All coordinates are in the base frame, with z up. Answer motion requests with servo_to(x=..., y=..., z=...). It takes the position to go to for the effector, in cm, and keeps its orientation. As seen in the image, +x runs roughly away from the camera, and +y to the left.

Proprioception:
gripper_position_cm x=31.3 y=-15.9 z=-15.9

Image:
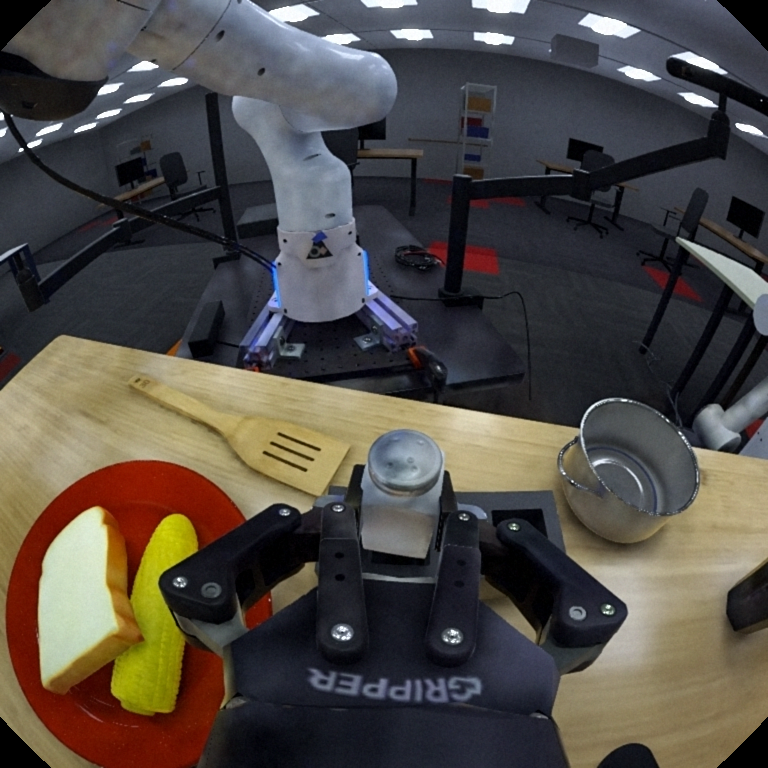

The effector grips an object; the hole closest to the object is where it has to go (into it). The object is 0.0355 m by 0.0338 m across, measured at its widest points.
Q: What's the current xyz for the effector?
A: x=31.3 y=-15.9 z=-15.9
